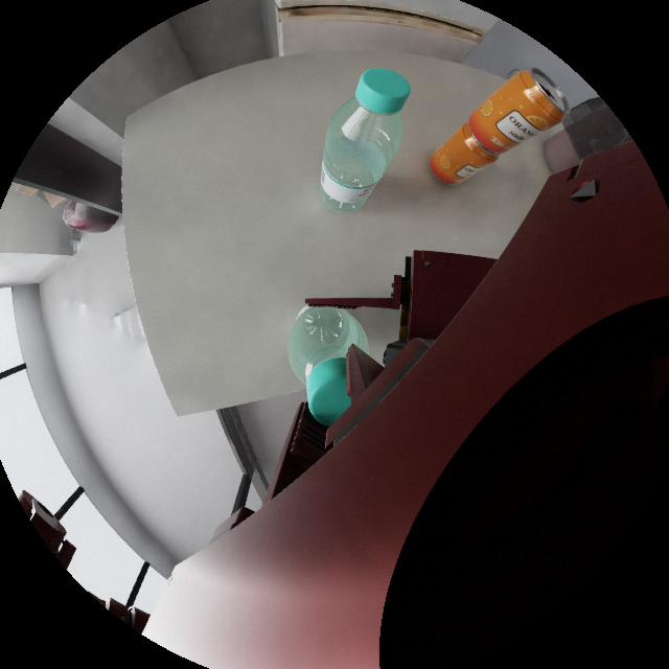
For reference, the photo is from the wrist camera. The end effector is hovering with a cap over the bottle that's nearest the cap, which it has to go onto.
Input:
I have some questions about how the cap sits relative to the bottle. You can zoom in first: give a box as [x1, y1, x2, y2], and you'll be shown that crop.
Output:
[290, 320, 400, 430]
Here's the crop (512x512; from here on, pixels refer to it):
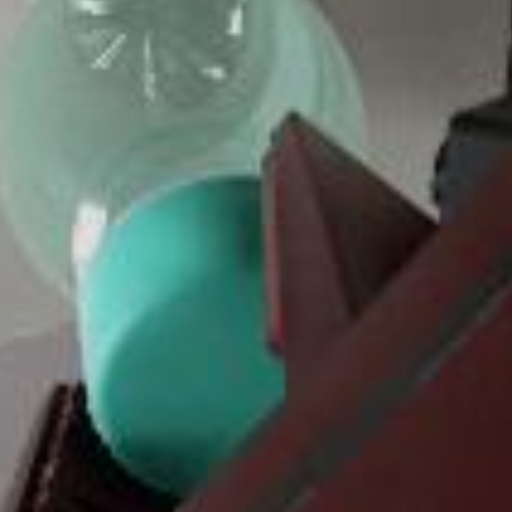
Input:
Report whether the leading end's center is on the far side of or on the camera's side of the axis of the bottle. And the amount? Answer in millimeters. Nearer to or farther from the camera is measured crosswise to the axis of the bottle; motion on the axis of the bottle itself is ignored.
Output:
Far side, 2.1 mm
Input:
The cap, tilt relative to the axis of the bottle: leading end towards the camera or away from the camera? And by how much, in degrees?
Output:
Towards, 11°
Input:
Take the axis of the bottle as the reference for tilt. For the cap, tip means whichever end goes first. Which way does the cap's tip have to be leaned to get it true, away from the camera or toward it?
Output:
Away
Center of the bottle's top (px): (209, 251)
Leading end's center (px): (224, 302)
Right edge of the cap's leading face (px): (364, 262)
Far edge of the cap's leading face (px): (255, 409)
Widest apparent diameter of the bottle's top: 273 px
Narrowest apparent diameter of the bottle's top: 254 px
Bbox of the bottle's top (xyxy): [73, 117, 343, 374]
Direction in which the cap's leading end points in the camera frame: [-0.12, -0.37, 0.92]
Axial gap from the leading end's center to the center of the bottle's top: 11.6 mm
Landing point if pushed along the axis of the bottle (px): (214, 266)
